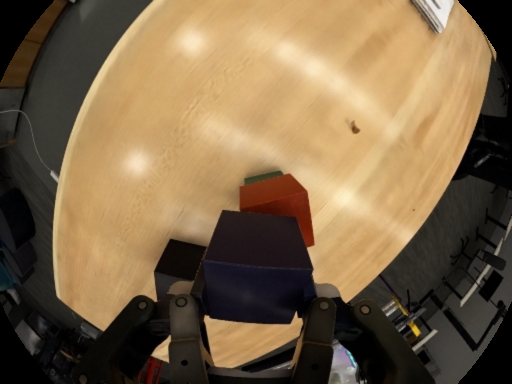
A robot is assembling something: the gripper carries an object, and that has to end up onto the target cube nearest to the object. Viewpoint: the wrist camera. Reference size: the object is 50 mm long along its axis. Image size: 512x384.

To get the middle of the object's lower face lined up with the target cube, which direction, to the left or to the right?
right

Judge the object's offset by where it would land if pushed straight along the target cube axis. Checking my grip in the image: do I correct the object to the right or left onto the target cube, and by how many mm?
Right, 20 mm

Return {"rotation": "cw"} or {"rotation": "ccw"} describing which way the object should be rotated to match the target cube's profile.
{"rotation": "ccw"}

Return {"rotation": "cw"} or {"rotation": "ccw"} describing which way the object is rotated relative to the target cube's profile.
{"rotation": "cw"}

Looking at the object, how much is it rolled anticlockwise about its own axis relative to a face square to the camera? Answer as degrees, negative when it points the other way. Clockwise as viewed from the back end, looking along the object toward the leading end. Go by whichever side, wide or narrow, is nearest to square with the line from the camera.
-4

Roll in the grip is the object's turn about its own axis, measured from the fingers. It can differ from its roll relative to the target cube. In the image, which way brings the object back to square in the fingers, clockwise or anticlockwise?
anticlockwise

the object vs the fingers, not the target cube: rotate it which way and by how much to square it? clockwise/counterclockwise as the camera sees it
counterclockwise, 6°

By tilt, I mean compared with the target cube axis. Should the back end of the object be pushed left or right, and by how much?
Right, 6°

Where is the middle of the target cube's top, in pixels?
(280, 229)

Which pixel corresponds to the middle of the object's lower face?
(255, 243)

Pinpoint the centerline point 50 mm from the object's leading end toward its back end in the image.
(253, 300)

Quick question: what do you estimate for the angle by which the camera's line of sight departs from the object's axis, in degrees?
37 degrees

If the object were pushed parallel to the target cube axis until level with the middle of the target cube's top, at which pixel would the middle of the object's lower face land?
(254, 237)
